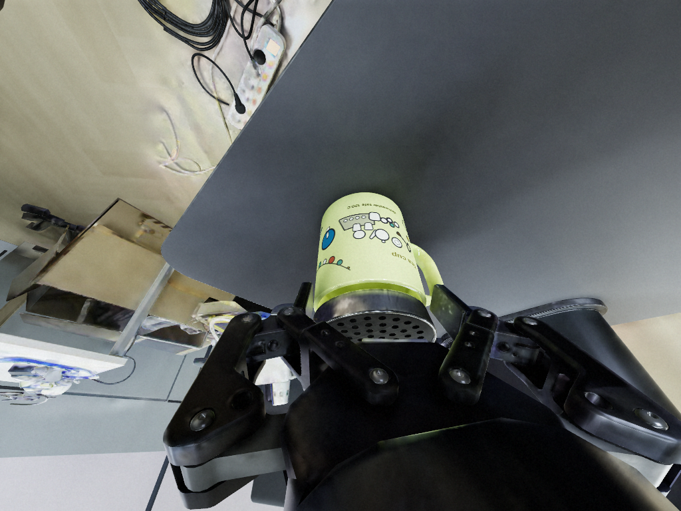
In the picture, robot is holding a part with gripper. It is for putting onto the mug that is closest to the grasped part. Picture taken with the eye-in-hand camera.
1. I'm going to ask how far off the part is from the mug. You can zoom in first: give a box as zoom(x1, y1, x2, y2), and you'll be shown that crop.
zoom(270, 210, 470, 410)
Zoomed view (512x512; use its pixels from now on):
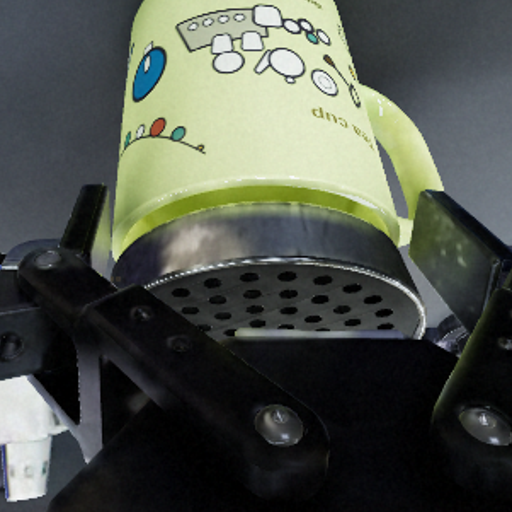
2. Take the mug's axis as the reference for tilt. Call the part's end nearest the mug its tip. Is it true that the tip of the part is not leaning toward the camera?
Yes
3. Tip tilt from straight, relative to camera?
5° away from the camera.
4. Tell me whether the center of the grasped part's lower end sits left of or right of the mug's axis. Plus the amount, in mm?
1 mm left
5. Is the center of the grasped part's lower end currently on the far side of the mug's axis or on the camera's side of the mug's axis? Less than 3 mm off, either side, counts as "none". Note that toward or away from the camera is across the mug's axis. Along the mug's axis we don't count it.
far side
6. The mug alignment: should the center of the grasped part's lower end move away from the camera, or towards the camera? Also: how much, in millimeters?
4 mm towards
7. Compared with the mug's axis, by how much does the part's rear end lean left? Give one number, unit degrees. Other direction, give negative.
-1
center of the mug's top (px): (254,256)
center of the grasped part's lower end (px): (253,282)
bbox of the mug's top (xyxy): [112, 178, 401, 309]
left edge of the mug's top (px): (114,265)
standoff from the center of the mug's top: 6 mm
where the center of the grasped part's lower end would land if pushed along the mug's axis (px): (252,262)
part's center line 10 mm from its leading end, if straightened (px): (256,315)
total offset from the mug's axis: 4 mm
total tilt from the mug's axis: 5°
